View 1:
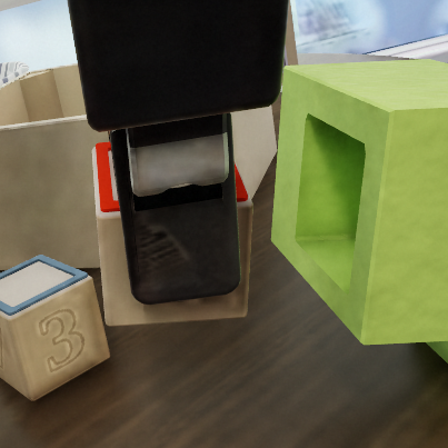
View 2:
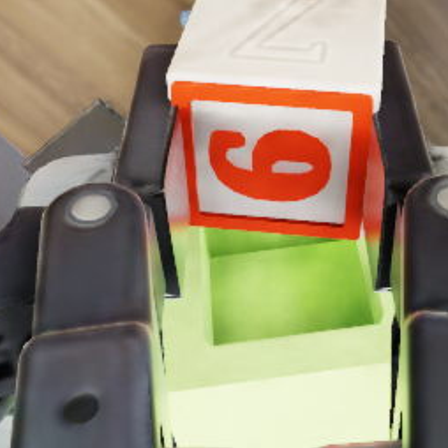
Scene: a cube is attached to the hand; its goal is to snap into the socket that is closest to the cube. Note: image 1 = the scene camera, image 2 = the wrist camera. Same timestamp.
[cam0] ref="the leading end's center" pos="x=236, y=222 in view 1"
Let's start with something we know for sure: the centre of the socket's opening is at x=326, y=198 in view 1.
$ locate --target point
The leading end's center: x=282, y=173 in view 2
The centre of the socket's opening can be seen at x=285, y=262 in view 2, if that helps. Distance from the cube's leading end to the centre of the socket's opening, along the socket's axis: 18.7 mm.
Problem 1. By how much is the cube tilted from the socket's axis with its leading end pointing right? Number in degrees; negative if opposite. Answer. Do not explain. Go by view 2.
-4

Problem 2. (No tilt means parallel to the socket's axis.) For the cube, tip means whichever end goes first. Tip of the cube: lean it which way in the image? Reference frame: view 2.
Right

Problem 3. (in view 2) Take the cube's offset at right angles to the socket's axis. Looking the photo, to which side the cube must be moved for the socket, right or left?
Left
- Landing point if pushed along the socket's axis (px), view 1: x=322, y=218

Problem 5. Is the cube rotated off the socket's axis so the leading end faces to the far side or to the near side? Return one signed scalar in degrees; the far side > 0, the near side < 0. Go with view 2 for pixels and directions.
-4
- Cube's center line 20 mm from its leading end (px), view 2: x=282, y=81

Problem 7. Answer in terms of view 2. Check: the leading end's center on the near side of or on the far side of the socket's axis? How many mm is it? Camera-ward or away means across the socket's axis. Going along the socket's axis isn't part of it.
4.8 mm to the far side

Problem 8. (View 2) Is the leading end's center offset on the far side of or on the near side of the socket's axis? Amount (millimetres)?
4.8 mm to the far side
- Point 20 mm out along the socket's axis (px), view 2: x=278, y=189
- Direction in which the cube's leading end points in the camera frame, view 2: [0.00, 0.78, 0.63]
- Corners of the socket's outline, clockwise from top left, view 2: x=198, y=209, x=355, y=189, x=386, y=322, x=204, y=347

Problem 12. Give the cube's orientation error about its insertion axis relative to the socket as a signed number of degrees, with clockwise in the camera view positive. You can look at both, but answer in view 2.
13°

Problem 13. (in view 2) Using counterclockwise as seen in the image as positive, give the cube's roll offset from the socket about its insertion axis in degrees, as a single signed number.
-13
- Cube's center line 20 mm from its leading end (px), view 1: x=144, y=229
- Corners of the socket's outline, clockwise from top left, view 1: x=306, y=111, x=366, y=144, x=348, y=296, x=294, y=240
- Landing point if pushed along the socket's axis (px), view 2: x=288, y=241
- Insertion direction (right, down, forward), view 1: [1.00, -0.05, 0.01]

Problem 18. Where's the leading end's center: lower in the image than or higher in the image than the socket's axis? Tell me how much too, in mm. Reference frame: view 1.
4.1 mm lower

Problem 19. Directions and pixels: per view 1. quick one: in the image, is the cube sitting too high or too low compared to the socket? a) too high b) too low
b
